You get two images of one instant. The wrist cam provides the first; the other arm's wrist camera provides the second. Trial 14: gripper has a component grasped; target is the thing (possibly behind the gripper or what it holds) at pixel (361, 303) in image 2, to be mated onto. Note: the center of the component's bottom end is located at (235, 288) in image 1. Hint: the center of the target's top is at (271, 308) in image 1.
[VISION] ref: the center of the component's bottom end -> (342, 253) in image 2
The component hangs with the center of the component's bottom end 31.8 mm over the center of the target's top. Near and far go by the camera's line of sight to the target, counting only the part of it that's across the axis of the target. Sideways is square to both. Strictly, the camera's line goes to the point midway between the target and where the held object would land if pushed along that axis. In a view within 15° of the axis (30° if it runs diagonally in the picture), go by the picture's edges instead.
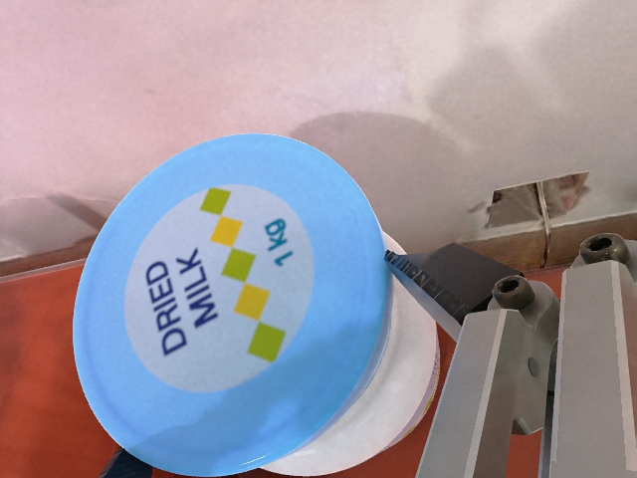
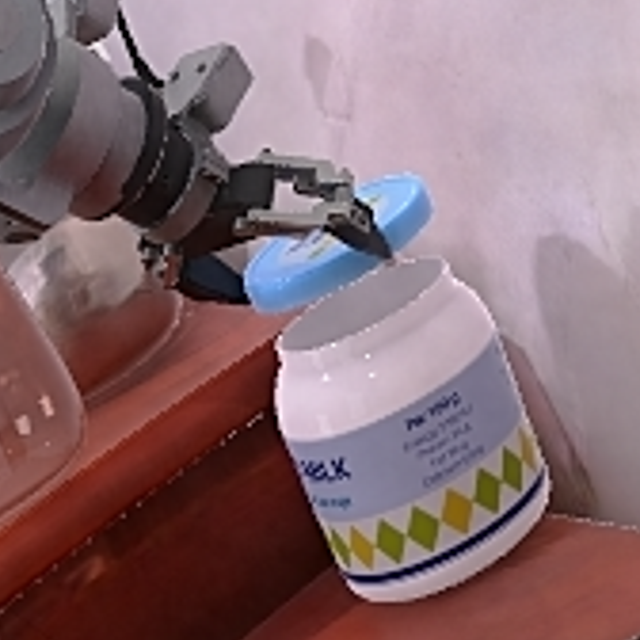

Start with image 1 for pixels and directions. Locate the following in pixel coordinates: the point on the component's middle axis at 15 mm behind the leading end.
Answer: (214, 279)

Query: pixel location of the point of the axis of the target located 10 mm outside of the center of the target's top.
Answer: (261, 302)

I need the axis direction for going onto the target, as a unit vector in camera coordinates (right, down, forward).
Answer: [0.30, 0.40, 0.86]

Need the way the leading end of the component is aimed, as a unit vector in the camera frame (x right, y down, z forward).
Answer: [0.28, 0.34, 0.90]

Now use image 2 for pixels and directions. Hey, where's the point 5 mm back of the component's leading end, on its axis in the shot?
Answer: (339, 246)

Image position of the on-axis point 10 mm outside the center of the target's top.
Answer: (355, 288)

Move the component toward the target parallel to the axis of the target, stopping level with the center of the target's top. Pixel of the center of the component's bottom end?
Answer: (360, 304)

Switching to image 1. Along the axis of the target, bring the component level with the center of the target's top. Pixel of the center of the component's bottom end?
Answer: (269, 309)

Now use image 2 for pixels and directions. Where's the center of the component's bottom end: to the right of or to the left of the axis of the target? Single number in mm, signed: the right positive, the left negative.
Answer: -0.6

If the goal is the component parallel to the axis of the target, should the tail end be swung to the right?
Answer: Yes

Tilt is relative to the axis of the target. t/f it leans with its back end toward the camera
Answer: true

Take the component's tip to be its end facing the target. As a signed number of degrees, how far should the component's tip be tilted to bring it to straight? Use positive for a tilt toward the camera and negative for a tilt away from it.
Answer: +3°
